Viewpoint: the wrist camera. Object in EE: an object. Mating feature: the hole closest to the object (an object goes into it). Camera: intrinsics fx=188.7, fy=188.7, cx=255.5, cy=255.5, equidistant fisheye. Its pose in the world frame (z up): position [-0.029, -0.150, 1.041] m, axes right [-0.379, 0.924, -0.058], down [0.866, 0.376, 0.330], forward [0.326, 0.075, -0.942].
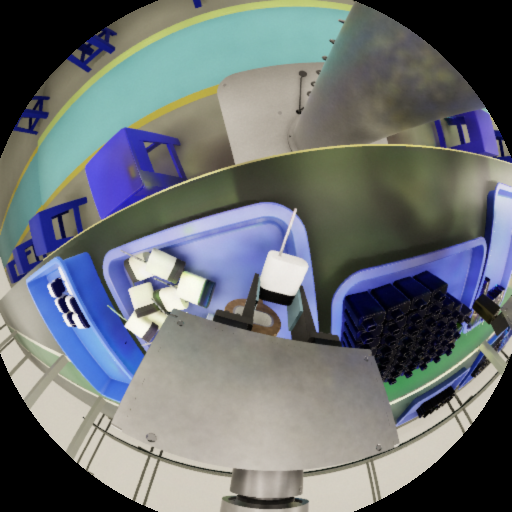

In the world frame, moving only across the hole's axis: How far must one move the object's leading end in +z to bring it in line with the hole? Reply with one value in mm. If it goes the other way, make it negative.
6
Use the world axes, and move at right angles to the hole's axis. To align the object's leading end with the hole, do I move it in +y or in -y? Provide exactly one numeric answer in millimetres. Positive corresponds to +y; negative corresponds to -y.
-13
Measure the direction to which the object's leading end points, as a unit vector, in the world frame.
[0.99, 0.12, -0.10]
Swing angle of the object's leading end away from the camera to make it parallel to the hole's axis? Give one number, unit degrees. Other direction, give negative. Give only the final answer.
-6
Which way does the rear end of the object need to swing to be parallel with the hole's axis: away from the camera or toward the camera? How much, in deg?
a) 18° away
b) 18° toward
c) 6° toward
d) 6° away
d
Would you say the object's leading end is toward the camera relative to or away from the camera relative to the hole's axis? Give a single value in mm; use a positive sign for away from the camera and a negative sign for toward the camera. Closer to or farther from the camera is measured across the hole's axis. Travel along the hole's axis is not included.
9
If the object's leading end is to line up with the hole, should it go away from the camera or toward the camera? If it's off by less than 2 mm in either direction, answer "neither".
Toward
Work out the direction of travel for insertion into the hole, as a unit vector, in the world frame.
[1.00, 0.08, 0.00]
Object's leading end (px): x=273, y=297
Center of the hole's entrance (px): x=253, y=316
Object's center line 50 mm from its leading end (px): x=290, y=255
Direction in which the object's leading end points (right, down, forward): [-0.26, 0.87, 0.42]
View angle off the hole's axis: 53°
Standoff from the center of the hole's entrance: 26 mm
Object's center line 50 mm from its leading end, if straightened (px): x=291, y=253
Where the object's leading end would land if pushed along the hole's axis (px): x=265, y=315
